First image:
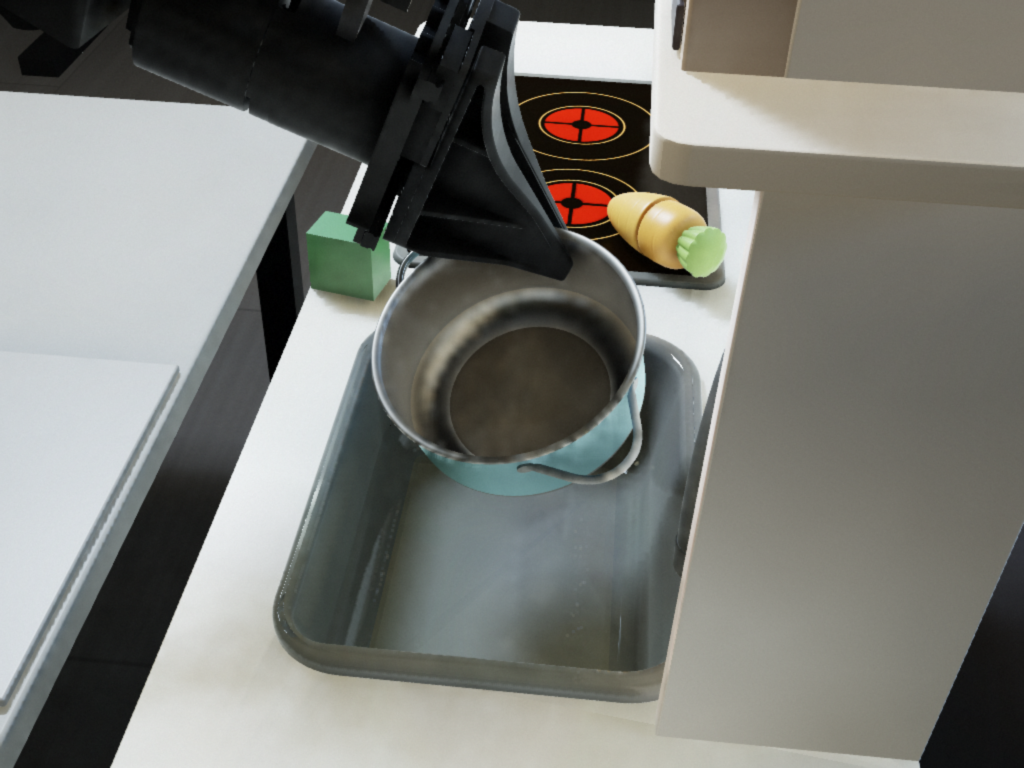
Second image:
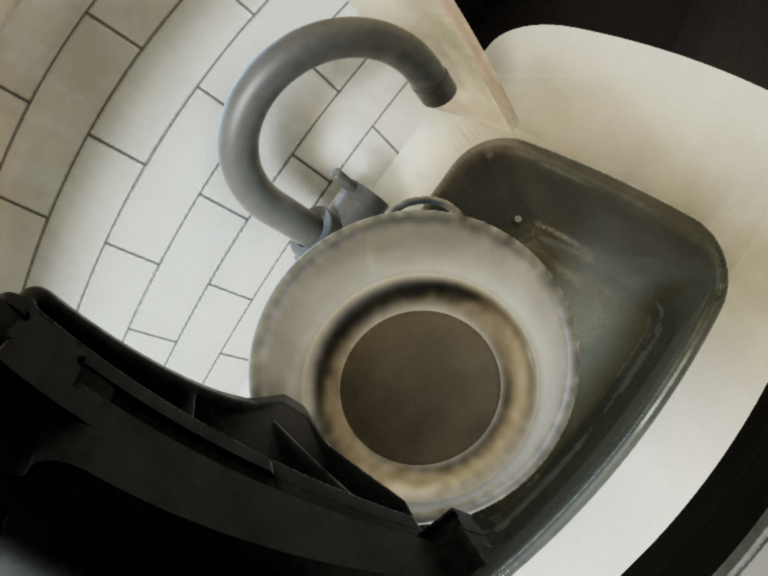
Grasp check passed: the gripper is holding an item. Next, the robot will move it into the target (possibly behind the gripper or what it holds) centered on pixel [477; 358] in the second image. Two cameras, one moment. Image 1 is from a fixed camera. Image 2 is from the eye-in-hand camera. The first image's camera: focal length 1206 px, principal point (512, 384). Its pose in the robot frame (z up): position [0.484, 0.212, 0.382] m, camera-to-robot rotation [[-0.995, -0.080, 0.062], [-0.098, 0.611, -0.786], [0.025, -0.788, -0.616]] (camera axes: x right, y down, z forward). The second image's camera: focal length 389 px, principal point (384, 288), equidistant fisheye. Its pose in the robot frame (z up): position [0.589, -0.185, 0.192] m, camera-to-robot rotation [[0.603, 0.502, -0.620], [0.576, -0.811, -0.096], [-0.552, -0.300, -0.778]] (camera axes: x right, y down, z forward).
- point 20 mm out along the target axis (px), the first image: (511, 434)
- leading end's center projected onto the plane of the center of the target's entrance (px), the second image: (440, 388)
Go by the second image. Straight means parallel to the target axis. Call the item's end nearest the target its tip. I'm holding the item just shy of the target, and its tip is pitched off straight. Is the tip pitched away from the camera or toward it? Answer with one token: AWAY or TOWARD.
AWAY
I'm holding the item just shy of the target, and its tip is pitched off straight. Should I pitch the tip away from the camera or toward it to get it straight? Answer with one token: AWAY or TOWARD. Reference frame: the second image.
TOWARD
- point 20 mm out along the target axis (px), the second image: (462, 352)
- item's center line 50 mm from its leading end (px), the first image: (506, 340)
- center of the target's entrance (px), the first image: (510, 467)
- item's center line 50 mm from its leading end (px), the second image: (407, 348)
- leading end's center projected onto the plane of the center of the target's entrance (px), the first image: (527, 434)
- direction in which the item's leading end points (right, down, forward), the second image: [0.16, 0.48, 0.86]
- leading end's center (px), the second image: (419, 384)
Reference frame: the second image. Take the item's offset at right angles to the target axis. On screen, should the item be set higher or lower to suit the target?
higher
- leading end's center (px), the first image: (529, 396)
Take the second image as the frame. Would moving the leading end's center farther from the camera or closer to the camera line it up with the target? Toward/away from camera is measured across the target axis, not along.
closer
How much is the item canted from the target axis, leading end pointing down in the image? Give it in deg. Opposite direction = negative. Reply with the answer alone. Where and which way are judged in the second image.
16
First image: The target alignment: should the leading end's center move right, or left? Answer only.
left
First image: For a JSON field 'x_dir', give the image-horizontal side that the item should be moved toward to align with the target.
left
